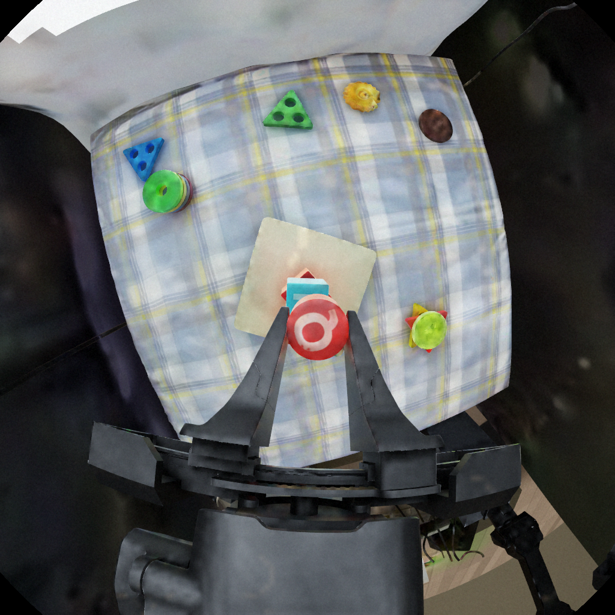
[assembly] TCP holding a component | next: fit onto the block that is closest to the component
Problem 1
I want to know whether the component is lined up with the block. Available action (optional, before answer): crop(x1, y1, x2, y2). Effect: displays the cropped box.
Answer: crop(270, 280, 370, 380)
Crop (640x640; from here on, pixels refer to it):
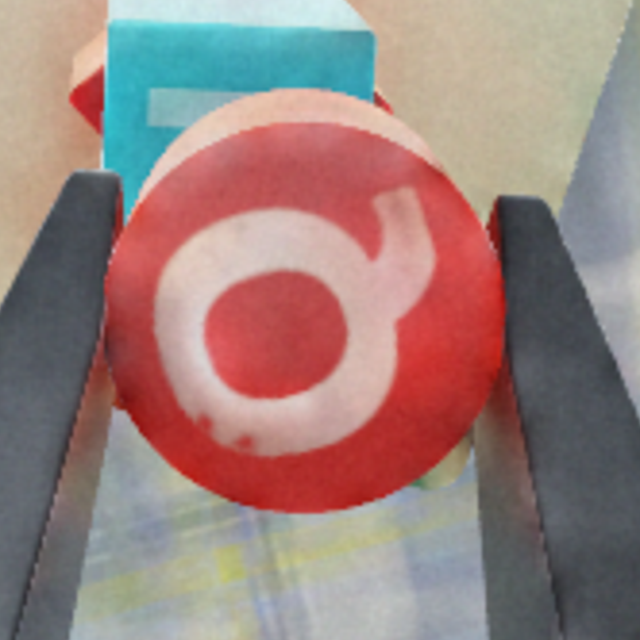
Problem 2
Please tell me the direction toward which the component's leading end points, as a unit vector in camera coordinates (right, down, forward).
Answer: [0.02, -0.14, 0.99]
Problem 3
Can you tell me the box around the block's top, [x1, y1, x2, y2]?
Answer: [96, 18, 380, 293]
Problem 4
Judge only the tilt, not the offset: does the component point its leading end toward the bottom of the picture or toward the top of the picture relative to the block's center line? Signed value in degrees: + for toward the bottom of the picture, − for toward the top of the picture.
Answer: +5
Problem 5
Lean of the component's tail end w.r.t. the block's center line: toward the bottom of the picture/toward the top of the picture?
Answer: up
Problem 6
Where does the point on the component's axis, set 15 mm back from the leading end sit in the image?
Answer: (301, 288)
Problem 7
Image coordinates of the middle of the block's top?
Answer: (236, 158)
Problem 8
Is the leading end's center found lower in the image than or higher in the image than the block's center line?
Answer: lower
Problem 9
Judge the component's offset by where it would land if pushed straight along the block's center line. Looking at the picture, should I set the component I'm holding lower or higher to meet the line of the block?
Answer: higher
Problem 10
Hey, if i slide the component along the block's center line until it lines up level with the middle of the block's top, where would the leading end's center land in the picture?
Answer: (270, 172)
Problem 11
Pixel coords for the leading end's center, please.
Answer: (298, 255)
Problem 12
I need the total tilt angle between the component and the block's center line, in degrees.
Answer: 7
